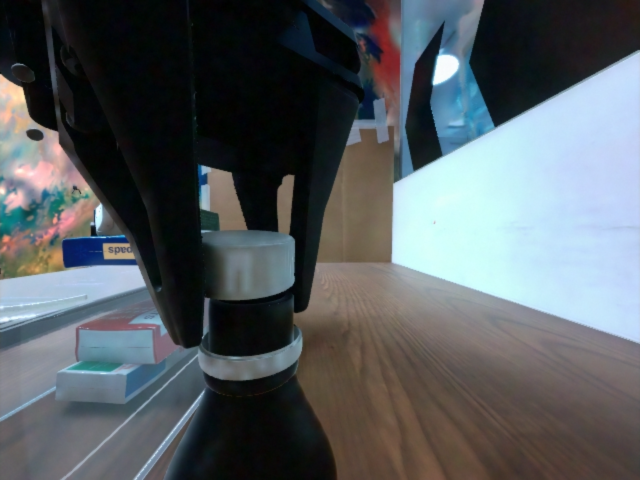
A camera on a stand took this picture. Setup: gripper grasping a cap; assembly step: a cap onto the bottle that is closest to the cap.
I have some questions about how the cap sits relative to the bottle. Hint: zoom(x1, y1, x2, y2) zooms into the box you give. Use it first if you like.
zoom(150, 170, 340, 360)
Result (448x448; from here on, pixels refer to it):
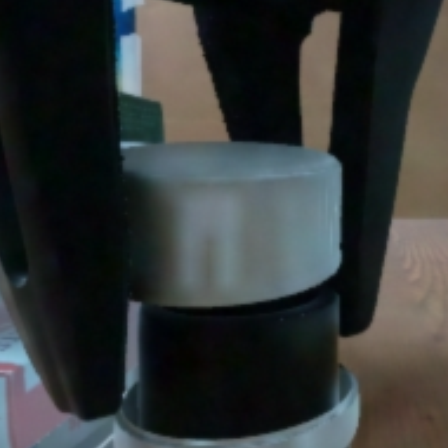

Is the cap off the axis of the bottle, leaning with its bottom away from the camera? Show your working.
If it were straight, the cap would be seen about 80° from end-on
It's seen about 71° from end-on
Its top leans 80 - 71 = 9° toward the camera, so its bottom points away from the camera
Answer: Yes

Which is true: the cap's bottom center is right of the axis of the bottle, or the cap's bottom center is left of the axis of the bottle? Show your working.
Bottom at (222, 260), bottle at (242, 294)
Gap along the axis ≈ 4.4 mm
Pushed straight on, it lands at (222, 294)
Its miss has a component of 20.0 px left
Scale that way ≈ 8.04 px/mm
Offset = 20.0 / 8.04 = 2.5 mm
Answer: Left
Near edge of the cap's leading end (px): (219, 307)
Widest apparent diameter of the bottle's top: 202 px
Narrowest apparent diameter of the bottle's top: 48 px
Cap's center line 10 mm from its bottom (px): (222, 184)
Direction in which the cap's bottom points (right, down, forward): [-0.05, 0.99, 0.16]
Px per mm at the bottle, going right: 8.0
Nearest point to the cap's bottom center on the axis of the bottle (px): (242, 260)
